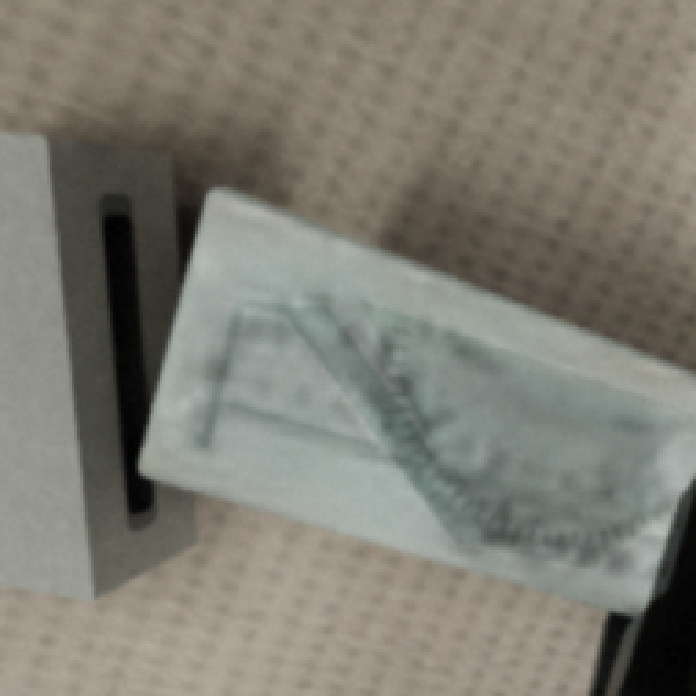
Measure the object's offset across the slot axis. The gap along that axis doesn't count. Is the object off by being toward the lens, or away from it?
Toward the lens, 8.9 mm.
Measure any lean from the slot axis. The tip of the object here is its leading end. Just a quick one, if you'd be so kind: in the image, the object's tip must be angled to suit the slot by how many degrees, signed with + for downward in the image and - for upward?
+13°
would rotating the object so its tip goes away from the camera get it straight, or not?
yes
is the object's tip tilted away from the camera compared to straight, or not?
no
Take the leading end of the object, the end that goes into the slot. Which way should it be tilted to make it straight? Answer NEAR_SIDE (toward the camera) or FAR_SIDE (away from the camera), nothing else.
FAR_SIDE
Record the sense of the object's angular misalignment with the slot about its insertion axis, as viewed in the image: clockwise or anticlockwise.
anticlockwise
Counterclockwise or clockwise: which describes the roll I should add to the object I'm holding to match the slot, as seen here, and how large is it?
Clockwise, 4°.
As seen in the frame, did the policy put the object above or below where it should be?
Above
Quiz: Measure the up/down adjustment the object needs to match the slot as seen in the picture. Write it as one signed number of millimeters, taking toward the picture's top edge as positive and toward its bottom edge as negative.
-9.8 mm
